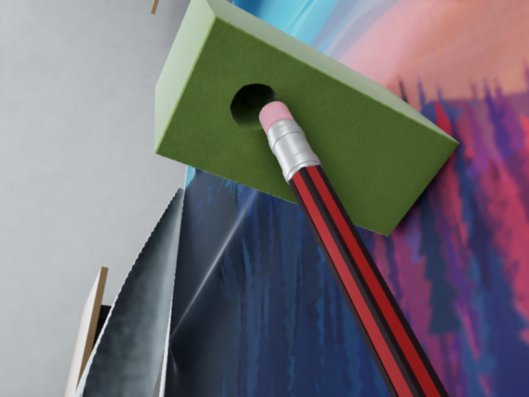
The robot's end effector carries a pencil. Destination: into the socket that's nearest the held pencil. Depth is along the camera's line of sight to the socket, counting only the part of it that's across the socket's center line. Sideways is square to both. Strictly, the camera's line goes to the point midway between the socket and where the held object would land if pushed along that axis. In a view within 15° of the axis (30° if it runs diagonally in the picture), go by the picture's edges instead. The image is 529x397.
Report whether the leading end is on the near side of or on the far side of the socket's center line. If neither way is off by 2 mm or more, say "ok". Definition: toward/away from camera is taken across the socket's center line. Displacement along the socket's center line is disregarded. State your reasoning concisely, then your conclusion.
Leading end at [272, 111], socket at [255, 107]
Gap along the axis ≈ 1.0 mm
Pushed straight in, it lands at [271, 110]
Its miss has a component of 10.5 px to the far side
Scale that way ≈ 3.88 px/mm
Offset = 10.5 / 3.88 = 2.7 mm
So: Far side
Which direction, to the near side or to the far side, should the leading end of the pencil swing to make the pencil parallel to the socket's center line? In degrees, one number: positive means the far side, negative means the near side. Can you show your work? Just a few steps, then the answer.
Leading end at [272, 111]
50 mm back along its center line: [367, 295]
If it were straight, that would be at [347, 240]
The difference has a component of 71.0 px to the far side
At about 4.35 px/mm, that's 71.0 / 4.35 = 16.3 mm
Its tail end leans asin(16.3 / 50) = 19° that way, so its leading end points to the near side
So: +19
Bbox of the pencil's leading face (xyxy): [258, 99, 286, 123]
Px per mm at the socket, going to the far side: 3.9
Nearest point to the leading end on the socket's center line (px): [256, 109]
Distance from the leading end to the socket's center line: 4.1 mm
